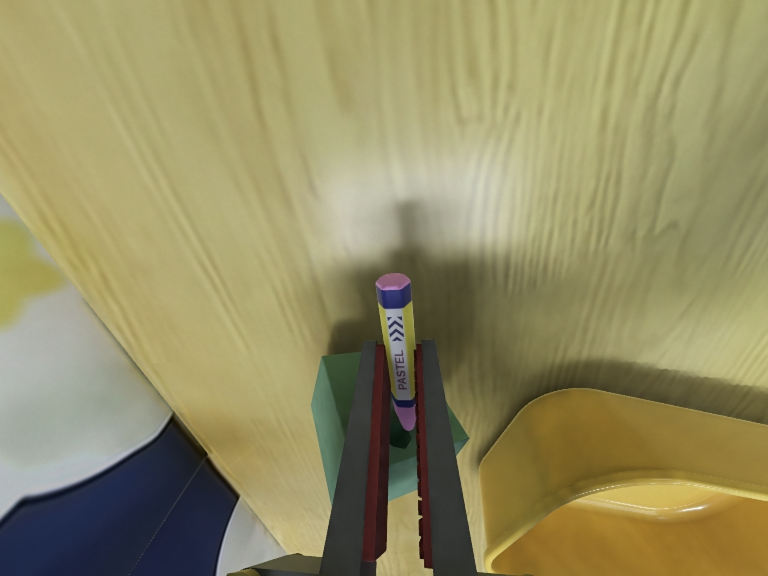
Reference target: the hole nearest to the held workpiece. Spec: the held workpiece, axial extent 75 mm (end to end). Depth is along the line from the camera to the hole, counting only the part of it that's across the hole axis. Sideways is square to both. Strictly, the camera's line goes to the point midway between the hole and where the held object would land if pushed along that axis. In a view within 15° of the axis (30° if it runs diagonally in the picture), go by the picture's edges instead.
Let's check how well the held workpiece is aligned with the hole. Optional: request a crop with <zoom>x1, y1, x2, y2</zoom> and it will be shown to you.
<zoom>350, 340, 470, 460</zoom>
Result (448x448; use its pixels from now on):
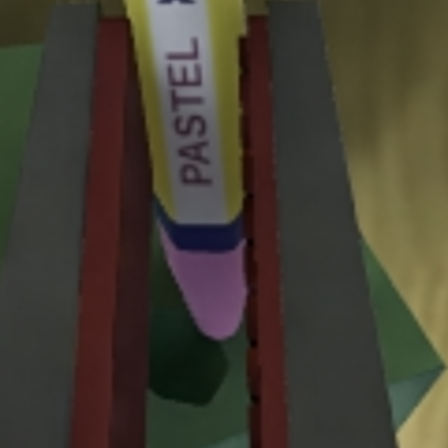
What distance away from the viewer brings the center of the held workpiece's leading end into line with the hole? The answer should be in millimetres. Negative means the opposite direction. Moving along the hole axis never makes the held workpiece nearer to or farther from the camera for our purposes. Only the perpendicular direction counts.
-4.5
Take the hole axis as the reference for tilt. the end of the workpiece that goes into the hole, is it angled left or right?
right
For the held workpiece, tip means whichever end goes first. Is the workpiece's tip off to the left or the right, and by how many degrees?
The right, 20°
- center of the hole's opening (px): [180, 355]
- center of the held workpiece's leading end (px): [218, 321]
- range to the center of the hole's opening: 13.7 cm
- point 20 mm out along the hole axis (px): [234, 253]
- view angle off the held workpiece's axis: 34°
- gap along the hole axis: 3.3 mm
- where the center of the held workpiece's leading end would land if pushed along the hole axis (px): [210, 336]
